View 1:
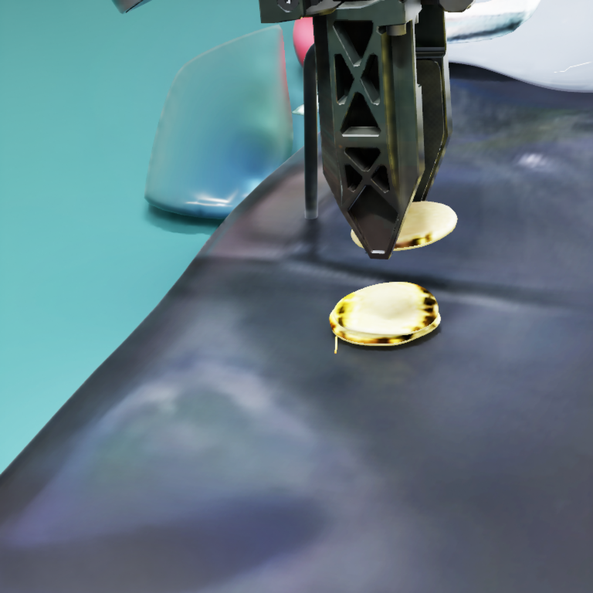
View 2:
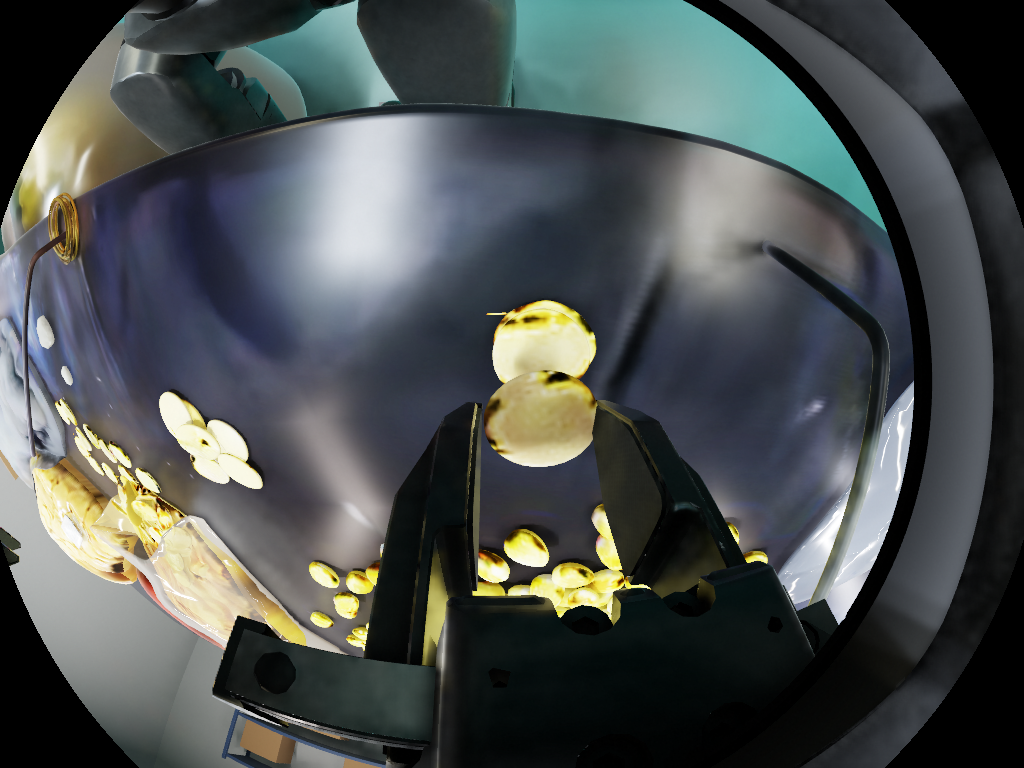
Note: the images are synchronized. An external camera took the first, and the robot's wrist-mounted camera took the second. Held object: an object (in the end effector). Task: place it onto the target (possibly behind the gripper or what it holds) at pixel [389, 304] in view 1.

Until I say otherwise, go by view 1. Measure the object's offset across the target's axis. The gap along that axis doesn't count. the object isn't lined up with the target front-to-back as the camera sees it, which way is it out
forward, toward the camera
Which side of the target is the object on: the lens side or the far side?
the lens side
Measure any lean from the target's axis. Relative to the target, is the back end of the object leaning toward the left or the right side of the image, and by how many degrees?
Toward the left side, 7 degrees
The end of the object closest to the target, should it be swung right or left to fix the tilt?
It should be swung left.
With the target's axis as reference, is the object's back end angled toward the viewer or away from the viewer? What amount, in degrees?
Away, 1 degree
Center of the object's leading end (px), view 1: (404, 231)
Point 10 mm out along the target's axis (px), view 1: (387, 275)
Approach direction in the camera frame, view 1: [0.07, 0.90, 0.44]
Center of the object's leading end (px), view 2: (542, 419)
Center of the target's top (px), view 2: (541, 359)
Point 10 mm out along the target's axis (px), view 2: (542, 374)
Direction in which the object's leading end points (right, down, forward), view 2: [0.06, -0.44, 0.90]
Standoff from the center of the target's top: 25.5 mm
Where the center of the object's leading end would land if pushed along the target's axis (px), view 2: (540, 374)
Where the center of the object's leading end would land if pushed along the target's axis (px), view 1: (408, 305)
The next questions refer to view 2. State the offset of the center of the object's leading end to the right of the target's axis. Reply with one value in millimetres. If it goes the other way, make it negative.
-0.4
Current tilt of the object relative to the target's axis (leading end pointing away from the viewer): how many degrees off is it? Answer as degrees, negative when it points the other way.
7
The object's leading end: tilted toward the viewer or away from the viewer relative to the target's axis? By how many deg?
Away, 7 degrees
